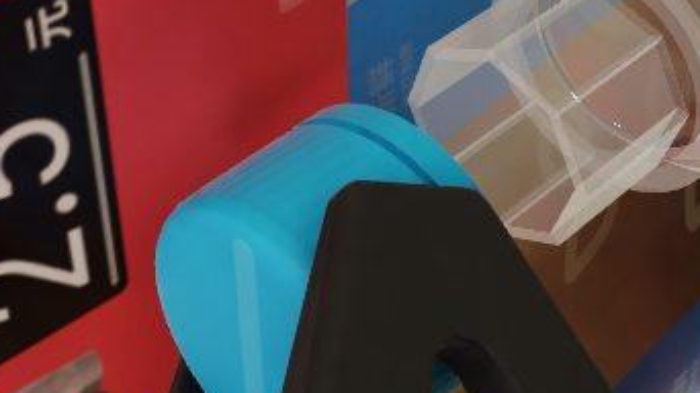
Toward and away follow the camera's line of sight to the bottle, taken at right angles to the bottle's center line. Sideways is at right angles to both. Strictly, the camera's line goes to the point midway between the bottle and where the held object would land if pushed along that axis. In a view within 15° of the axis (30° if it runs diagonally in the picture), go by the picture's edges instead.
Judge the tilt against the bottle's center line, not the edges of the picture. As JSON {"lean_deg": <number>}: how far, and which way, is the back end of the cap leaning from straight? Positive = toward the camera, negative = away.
{"lean_deg": 6}

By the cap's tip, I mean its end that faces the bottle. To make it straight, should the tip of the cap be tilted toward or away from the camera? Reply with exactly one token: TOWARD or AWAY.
TOWARD

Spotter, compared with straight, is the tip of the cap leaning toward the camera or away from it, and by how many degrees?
Away from the camera, 6°

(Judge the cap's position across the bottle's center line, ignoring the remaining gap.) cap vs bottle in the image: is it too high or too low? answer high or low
low

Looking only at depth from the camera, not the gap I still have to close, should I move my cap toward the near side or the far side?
Toward the near side.

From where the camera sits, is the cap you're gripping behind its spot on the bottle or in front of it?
Behind

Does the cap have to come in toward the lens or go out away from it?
in
